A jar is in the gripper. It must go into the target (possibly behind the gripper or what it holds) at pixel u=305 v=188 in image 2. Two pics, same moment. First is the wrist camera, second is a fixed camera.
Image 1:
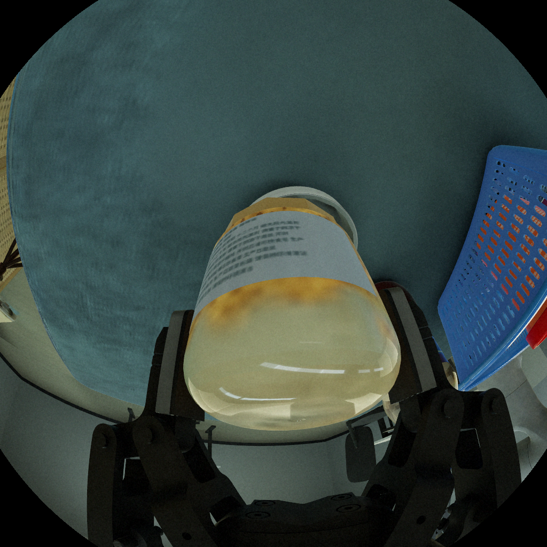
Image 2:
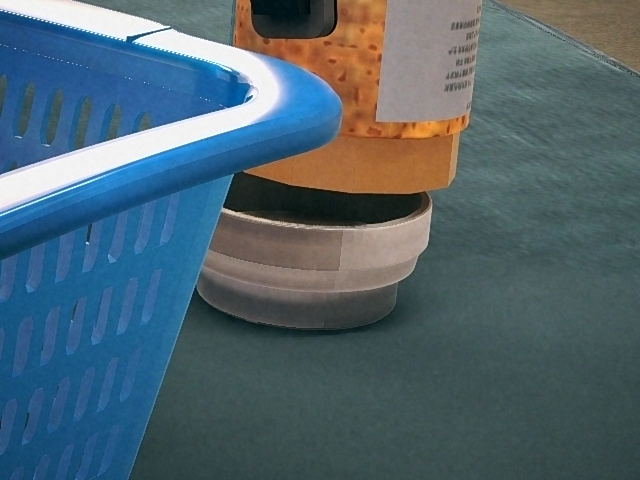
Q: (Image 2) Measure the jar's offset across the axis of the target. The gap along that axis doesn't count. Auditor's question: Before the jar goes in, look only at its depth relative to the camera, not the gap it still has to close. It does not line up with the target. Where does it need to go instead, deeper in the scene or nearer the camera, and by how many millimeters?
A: Nearer the camera, 4.7 mm
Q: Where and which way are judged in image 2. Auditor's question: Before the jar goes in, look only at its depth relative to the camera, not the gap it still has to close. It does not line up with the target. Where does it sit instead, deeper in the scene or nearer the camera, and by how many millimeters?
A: Deeper in the scene, 4.7 mm
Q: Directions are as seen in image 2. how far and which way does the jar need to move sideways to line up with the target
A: 9.4 mm left
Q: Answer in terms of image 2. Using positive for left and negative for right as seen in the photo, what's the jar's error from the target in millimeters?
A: -9.4 mm
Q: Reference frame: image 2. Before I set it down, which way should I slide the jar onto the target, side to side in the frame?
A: Left
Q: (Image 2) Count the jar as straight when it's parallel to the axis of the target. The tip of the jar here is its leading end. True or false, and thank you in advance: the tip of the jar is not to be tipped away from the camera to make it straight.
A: False
